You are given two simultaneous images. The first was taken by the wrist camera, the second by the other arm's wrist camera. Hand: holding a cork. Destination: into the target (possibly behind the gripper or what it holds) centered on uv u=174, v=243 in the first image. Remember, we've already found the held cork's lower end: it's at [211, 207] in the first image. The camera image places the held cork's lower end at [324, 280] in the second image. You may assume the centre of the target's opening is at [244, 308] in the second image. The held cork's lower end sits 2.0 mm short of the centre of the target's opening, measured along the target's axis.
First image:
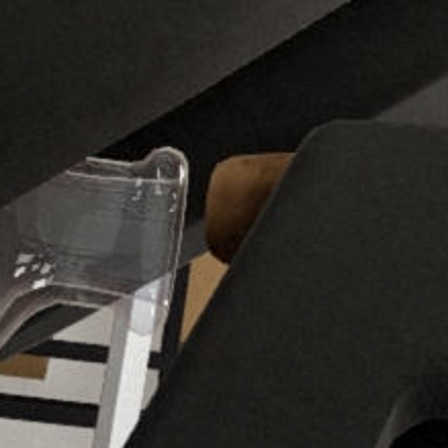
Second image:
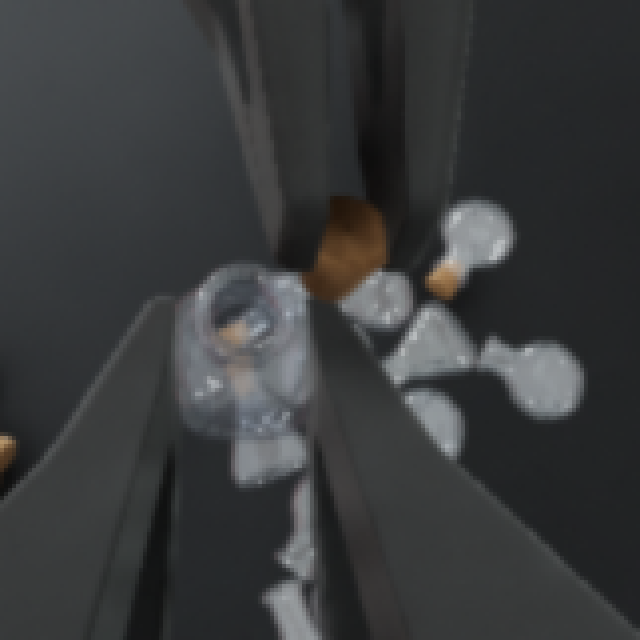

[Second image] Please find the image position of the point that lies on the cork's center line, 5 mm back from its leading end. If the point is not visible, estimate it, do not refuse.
[339, 254]
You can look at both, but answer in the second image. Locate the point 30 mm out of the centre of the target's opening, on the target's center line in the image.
[247, 158]
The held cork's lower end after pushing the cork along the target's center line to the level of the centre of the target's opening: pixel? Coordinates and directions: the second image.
[322, 288]
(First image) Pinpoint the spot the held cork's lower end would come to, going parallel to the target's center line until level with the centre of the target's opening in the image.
[173, 202]
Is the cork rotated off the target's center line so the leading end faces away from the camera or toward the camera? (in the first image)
Away
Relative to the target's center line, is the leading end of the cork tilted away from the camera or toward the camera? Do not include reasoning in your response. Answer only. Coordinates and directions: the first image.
Away
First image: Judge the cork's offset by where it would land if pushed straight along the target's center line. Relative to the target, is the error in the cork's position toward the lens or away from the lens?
Toward the lens
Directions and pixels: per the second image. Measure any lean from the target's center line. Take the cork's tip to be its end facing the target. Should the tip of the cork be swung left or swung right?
It should be swung right.
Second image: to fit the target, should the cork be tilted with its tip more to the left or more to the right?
right
